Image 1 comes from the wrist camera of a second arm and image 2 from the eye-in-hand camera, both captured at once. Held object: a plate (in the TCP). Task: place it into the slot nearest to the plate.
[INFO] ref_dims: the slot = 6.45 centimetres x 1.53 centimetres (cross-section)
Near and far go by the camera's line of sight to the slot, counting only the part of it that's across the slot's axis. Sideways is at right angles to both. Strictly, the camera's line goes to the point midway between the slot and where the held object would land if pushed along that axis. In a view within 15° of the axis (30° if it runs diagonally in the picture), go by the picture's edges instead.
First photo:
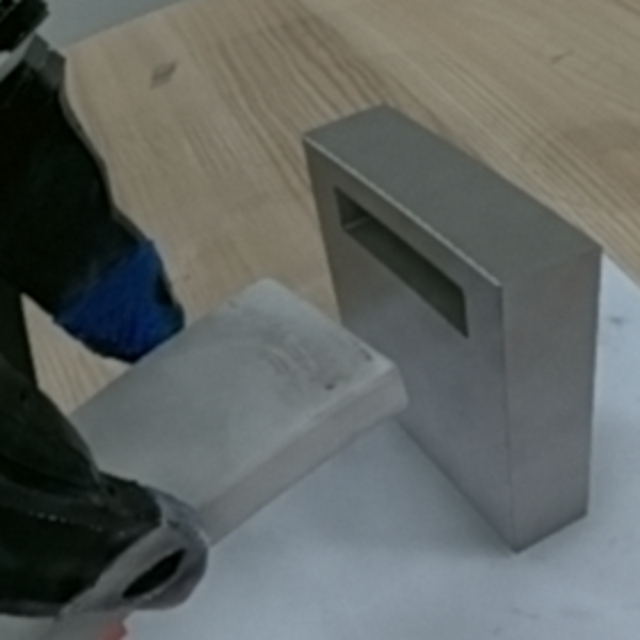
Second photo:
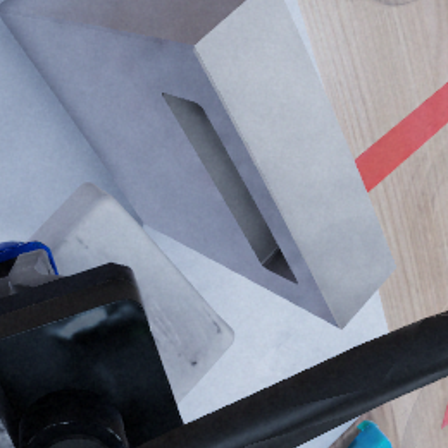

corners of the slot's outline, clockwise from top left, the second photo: (159,91), (200,103), (300,286), (262,267)
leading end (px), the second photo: (170,261)
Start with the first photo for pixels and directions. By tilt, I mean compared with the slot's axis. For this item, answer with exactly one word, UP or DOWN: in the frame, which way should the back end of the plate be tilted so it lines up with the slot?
UP
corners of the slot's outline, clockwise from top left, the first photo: (332,183), (464,289), (469,341), (341,229)
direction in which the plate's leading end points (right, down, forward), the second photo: [0.68, -0.73, 0.07]
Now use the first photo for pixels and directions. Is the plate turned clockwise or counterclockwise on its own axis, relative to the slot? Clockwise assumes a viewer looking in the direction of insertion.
counterclockwise
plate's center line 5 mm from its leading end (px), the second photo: (156,275)
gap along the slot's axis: 21.1 mm
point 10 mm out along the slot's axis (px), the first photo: (358,271)
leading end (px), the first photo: (336,331)
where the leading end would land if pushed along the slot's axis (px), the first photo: (414,295)
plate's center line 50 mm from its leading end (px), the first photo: (157,455)
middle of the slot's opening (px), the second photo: (235,195)
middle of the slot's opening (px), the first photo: (395,254)
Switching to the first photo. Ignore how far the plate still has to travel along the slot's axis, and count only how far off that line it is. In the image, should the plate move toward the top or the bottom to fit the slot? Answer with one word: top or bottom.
top
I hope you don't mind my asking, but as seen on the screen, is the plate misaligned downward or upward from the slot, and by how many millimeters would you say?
Downward, 11.4 mm
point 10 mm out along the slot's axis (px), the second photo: (208,222)
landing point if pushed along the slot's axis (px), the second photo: (225,205)
